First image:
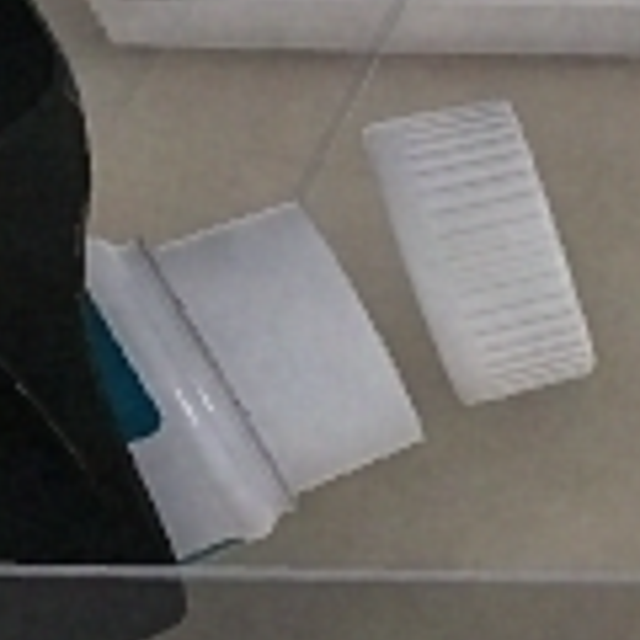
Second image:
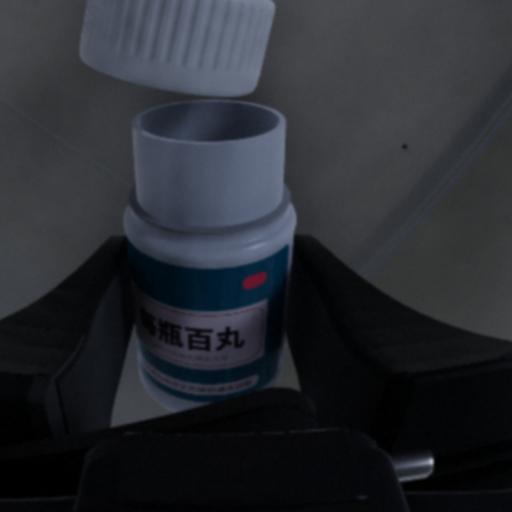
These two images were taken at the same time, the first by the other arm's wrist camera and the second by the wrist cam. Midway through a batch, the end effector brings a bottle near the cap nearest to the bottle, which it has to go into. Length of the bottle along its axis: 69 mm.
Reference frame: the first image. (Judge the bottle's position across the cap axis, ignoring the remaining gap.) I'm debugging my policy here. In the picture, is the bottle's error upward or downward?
Downward
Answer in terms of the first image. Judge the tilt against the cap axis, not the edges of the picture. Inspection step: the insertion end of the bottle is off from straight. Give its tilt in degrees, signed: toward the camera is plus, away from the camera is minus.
-11°
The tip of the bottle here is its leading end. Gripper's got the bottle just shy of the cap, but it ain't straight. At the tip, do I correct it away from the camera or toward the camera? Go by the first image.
Toward
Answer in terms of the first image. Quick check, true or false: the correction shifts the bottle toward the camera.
False
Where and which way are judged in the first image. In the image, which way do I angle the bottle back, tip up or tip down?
Tip down
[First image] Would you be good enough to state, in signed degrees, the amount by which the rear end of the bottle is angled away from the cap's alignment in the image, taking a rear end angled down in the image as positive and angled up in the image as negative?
+7°
